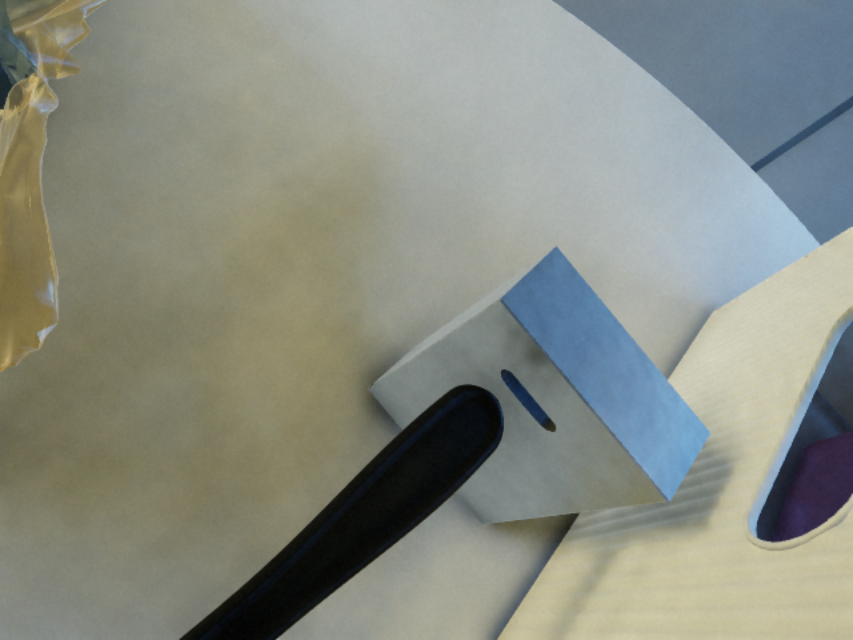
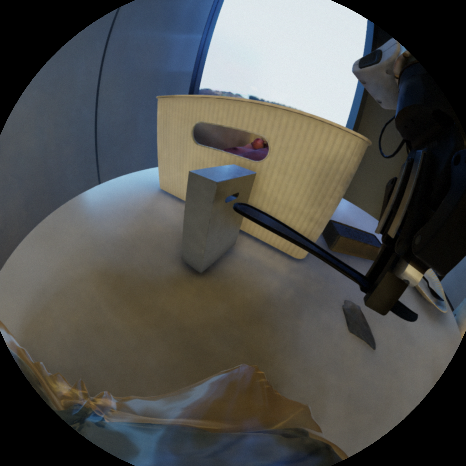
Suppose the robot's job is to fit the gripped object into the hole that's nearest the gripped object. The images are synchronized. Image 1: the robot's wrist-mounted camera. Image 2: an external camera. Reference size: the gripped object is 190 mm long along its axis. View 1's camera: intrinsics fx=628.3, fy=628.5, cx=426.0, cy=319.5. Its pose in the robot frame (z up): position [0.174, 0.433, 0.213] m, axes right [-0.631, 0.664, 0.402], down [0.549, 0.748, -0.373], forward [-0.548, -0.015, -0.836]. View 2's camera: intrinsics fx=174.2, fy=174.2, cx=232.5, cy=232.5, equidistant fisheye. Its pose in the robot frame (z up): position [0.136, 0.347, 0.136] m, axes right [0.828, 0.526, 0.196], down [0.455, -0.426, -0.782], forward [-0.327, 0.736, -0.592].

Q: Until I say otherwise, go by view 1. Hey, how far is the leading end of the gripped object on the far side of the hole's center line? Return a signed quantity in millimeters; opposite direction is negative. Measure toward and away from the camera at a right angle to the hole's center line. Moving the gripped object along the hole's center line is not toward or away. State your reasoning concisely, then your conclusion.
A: View 1: leading end at [494, 399], hole at [527, 401]
View 2: leading end at [235, 204], hole at [232, 197]
Let g be the gap along the axis, d the offset away from view 1's camera, and s the offset to the right in view 1
s ≈ -6.8 mm
In view 1 it looks 5.3 mm out along the axis: 0.82 g + 0.57 d + 0.01 s = 5.3
In view 2 it looks 3.8 mm across the axis (down is positive): 0.77 d - 0.63 s = 3.8
Solving: g = 7.0 mm, d = -0.6 mm
=> -0.6
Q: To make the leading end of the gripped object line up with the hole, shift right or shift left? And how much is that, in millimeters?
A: right, 6.8 mm
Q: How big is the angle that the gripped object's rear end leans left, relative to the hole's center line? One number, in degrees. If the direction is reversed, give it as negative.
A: 4
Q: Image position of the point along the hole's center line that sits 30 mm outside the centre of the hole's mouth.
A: [460, 477]
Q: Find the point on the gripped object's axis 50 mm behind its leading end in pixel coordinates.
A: [353, 528]
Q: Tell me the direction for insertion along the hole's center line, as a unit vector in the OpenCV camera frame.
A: [0.63, -0.55, 0.55]
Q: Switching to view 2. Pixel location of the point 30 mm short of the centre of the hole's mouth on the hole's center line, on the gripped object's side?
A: [264, 212]
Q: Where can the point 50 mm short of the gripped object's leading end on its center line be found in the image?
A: [291, 236]
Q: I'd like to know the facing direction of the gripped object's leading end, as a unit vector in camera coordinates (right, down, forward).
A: [-0.79, -0.50, 0.36]
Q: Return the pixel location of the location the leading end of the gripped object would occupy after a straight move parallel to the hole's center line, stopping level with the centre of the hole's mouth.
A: [227, 200]
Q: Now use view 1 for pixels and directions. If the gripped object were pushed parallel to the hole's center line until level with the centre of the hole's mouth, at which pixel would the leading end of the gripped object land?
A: [509, 382]
